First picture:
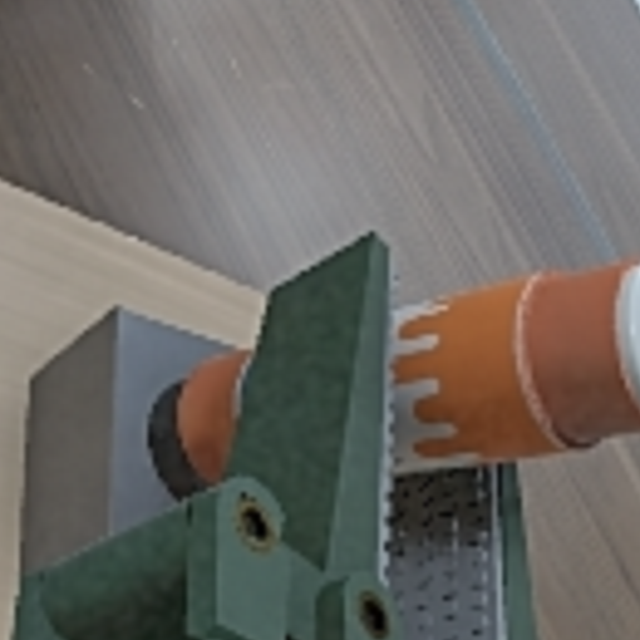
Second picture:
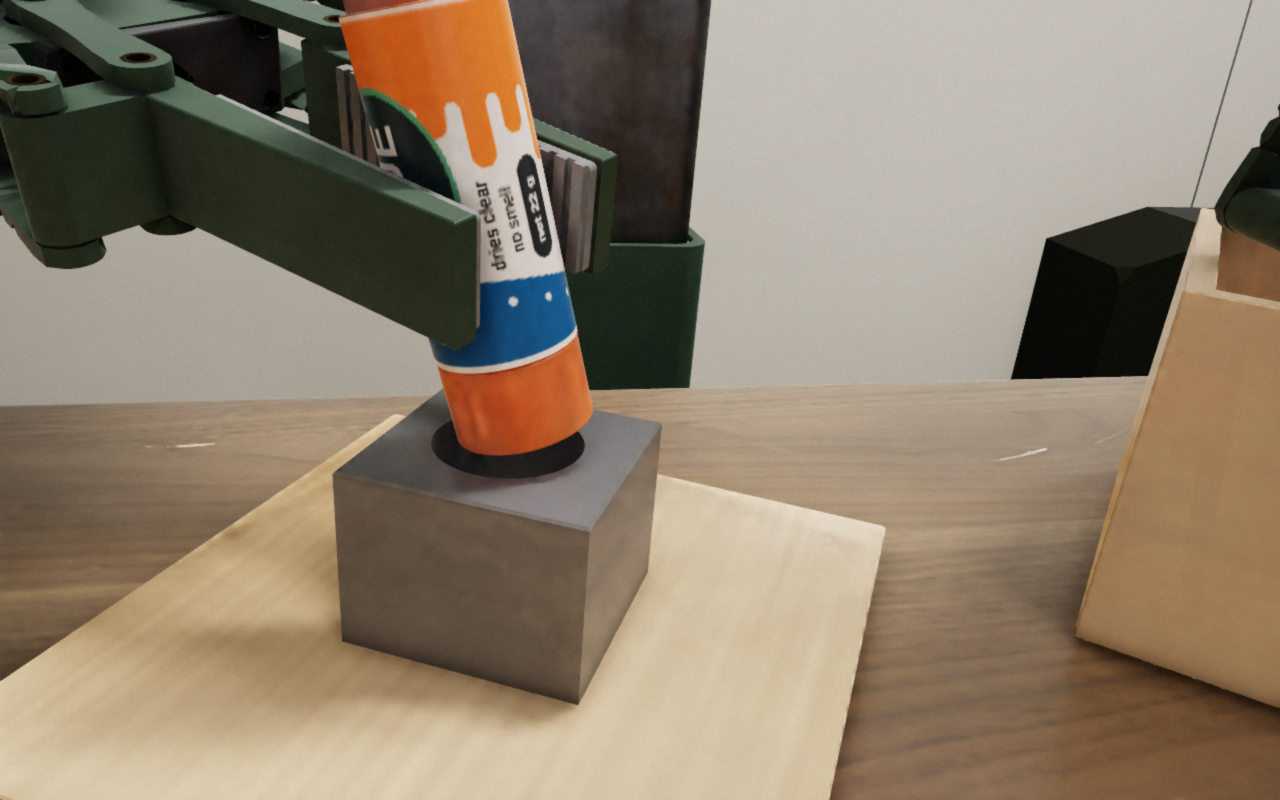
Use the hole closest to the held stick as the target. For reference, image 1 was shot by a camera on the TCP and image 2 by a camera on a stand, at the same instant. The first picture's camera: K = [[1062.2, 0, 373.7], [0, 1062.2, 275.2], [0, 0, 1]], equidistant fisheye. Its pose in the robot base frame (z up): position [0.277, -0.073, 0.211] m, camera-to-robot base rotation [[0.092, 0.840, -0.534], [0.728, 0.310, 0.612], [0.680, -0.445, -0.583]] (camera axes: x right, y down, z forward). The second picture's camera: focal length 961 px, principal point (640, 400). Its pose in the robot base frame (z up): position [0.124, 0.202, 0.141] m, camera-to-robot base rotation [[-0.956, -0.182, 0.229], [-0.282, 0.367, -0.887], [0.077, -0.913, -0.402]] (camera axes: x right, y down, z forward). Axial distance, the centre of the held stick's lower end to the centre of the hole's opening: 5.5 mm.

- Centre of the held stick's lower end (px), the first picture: (231, 423)
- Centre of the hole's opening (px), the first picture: (212, 450)
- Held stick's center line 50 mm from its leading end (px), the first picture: (428, 387)
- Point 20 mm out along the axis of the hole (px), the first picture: (274, 413)
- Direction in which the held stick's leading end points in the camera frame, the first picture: [-0.74, 0.21, 0.64]
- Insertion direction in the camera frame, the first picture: [-0.68, 0.45, 0.58]
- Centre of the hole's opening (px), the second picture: (508, 441)
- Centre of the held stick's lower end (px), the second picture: (525, 422)
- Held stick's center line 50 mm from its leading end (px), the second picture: (464, 171)
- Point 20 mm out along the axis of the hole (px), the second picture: (511, 349)
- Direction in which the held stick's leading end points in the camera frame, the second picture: [0.17, 0.90, 0.41]
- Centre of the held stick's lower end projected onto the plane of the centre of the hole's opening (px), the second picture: (524, 447)
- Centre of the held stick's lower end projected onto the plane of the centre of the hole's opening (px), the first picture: (215, 433)
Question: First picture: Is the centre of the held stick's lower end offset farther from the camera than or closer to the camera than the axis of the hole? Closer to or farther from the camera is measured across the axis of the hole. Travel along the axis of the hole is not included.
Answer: Farther
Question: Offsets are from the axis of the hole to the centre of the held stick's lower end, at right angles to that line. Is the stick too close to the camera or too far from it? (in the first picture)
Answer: Too far
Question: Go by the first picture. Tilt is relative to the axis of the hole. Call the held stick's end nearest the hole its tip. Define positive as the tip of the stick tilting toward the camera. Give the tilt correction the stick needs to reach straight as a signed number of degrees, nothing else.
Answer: 4.3
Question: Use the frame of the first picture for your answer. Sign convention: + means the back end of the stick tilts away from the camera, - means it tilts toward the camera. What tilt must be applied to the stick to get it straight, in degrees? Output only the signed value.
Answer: +4.3
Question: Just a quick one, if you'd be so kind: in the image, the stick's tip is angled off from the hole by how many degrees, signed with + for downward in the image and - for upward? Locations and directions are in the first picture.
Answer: -13.5°
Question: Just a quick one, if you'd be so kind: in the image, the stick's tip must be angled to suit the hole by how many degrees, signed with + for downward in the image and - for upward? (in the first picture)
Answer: +13.5°
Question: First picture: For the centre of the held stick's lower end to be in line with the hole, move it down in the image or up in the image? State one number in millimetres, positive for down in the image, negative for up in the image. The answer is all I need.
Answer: +2.6
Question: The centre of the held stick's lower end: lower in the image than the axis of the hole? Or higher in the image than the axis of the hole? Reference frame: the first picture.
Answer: Higher
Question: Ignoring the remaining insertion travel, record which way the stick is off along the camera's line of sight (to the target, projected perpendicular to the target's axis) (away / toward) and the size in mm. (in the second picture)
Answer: Toward, 2.3 mm
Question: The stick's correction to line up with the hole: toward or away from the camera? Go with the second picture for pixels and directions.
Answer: Away
